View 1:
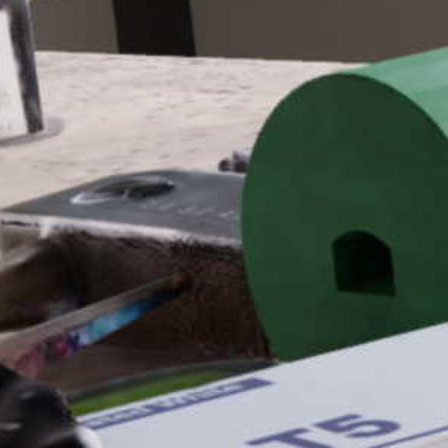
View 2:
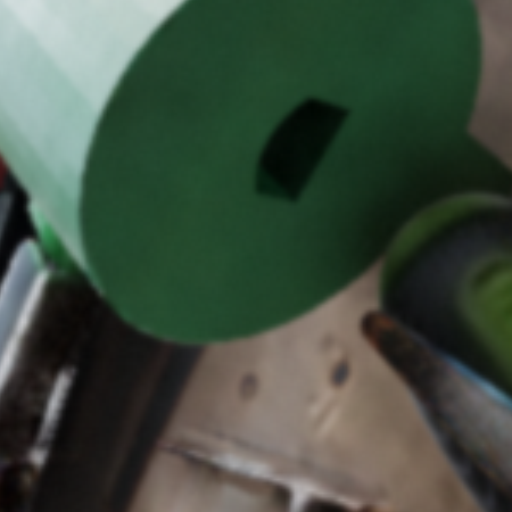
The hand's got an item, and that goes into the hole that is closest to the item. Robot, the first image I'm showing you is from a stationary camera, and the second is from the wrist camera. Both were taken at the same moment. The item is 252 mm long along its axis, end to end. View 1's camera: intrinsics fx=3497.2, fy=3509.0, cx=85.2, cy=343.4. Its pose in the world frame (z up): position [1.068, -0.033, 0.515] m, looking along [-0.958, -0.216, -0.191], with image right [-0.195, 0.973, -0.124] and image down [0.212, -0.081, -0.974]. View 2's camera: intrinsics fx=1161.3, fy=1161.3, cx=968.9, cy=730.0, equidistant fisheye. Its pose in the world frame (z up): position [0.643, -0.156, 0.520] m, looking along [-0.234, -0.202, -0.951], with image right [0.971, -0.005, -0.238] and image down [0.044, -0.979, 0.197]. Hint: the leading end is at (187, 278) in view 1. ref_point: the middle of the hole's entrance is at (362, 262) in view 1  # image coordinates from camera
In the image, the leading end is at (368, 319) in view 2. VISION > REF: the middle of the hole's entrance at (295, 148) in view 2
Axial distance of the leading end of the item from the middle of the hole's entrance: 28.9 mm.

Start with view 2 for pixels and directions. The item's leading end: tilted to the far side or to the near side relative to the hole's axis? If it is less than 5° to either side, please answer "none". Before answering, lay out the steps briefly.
If it were straight, the item would be seen about 52° from end-on
It's seen about 59° from end-on
Its tail end leans 59 - 52 = 7° to the far side, so its leading end points to the near side
Answer: Near side
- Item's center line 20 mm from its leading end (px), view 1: (87, 322)
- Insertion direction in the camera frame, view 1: [0.78, -0.21, 0.58]
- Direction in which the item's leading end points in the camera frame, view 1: [0.76, -0.34, 0.55]
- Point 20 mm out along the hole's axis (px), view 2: (376, 225)
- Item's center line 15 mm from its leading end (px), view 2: (453, 394)
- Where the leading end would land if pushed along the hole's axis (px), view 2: (249, 198)
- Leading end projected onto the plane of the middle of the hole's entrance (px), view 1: (327, 241)

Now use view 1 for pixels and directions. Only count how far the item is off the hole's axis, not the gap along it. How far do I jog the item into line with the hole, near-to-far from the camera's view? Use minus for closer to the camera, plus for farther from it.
-6.9 mm

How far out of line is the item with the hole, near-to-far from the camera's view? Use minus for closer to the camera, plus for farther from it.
+6.9 mm
